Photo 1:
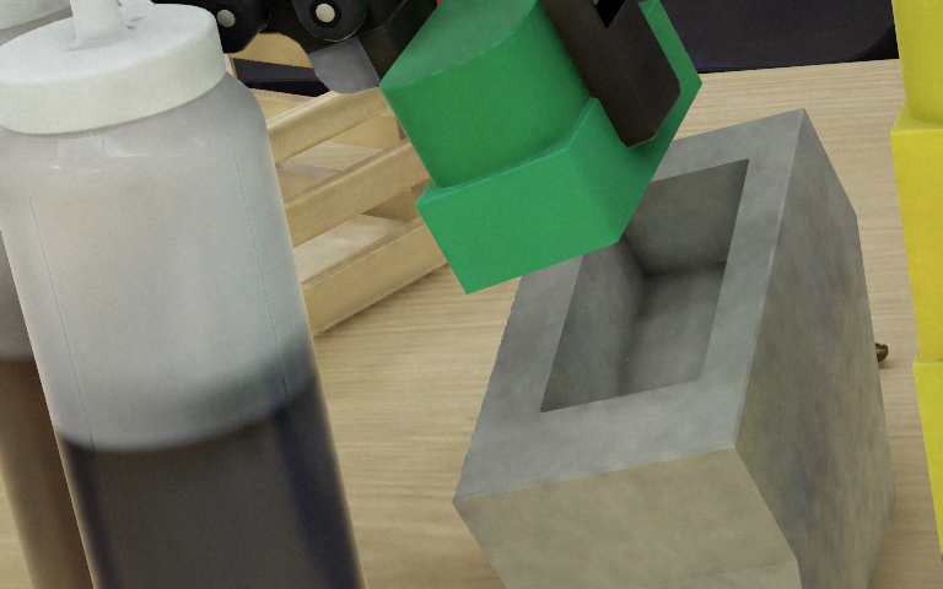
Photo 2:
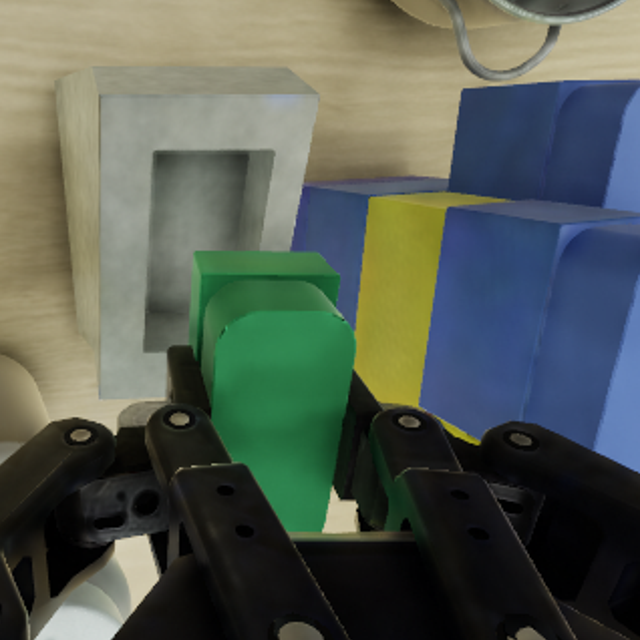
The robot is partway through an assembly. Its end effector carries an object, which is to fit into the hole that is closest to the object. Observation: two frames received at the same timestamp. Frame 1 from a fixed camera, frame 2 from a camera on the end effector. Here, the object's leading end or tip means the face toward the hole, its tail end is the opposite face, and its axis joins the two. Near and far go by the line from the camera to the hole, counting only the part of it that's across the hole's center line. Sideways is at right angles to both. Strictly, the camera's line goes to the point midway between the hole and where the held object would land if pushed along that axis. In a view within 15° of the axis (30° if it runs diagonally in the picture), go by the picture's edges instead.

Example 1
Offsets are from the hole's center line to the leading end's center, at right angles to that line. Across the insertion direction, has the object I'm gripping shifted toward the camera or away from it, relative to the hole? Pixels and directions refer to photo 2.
It has shifted away from the camera.
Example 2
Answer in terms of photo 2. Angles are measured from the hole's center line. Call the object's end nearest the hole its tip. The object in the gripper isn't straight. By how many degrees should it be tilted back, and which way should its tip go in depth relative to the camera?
13°, tip toward the camera
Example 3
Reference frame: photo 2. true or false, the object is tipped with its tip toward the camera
false
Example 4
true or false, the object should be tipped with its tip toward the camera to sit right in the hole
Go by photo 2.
true
